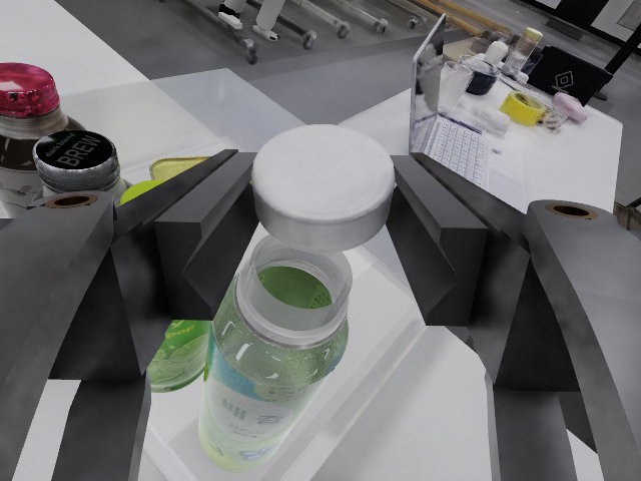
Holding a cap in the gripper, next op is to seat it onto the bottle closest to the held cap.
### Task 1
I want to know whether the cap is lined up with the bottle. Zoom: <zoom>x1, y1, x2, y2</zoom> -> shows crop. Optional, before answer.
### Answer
<zoom>180, 120, 420, 360</zoom>
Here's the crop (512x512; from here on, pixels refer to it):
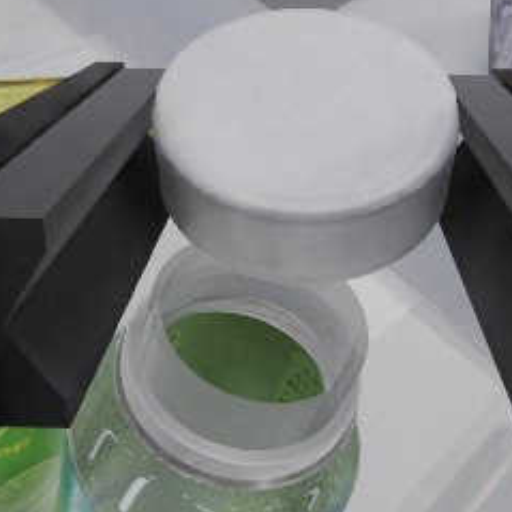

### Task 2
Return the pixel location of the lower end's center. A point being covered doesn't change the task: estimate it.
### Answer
(304, 167)

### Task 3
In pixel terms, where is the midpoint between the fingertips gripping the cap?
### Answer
(305, 133)

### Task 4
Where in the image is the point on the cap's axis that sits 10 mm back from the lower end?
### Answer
(306, 114)

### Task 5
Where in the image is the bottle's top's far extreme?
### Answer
(289, 240)

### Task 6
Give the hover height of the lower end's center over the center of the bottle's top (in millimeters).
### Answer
23.2 mm

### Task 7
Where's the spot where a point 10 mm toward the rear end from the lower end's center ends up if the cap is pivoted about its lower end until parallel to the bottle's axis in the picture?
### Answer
(324, 111)

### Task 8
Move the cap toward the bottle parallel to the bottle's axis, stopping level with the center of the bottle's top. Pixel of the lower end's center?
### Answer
(266, 272)

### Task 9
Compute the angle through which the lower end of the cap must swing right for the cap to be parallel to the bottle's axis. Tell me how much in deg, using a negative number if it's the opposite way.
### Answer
-13

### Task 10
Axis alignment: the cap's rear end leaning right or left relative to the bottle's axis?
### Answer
Left

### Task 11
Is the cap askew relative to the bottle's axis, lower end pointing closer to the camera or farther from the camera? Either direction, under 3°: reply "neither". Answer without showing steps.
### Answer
Farther

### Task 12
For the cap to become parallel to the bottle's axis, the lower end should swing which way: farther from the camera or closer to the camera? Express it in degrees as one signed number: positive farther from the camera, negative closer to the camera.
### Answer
-10

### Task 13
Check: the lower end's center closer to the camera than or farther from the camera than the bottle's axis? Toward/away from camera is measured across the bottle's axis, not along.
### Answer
Farther

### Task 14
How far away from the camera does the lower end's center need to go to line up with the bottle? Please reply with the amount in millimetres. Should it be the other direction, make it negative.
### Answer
-8.5
